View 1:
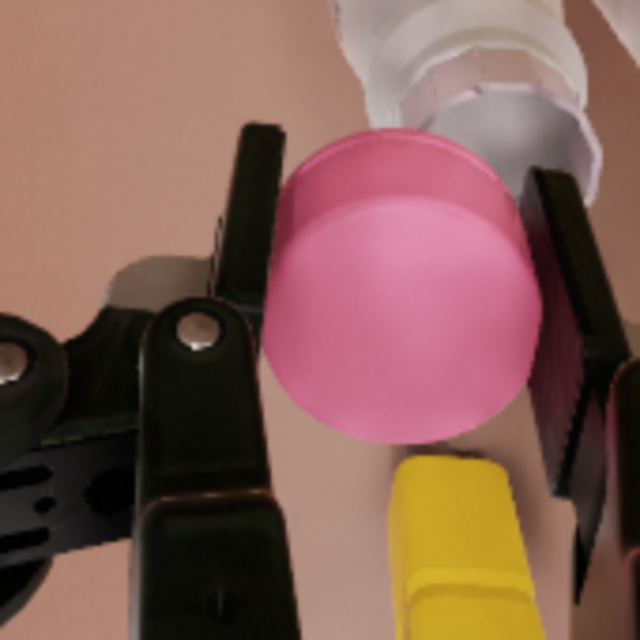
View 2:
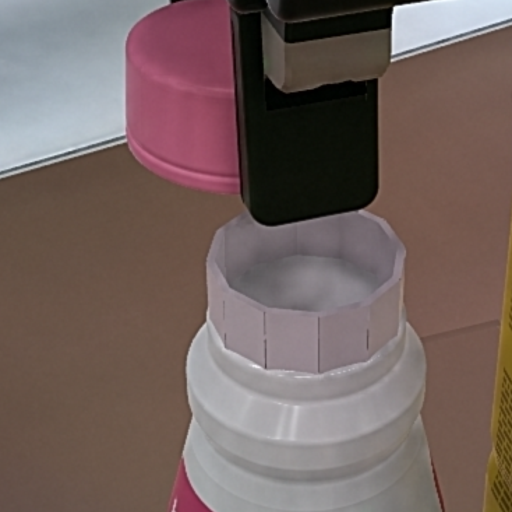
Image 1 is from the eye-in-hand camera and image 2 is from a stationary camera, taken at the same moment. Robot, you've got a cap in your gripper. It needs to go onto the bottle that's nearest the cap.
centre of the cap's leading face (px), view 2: [242, 139]
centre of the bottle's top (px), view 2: [307, 254]
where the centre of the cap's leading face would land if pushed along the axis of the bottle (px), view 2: [244, 199]
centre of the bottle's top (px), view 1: [502, 170]
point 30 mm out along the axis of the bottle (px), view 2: [307, 102]
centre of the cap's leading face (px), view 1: [393, 240]
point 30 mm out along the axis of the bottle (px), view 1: [548, 306]

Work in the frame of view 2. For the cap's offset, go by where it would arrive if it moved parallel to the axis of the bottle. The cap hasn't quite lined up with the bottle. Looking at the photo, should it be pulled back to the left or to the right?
It should be pulled back to the right.

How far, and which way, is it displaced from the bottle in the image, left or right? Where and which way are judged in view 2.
10.7 mm left
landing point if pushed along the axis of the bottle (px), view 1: [386, 188]
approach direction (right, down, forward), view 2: [-0.04, 0.80, 0.59]

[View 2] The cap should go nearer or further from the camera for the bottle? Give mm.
Nearer, 16.5 mm.

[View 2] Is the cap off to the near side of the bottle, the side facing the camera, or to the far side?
far
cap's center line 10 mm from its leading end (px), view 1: [397, 284]

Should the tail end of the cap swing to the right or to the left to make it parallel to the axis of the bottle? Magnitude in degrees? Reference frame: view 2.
2° left

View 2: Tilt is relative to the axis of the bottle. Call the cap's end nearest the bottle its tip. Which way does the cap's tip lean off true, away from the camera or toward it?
Toward

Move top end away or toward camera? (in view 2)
toward
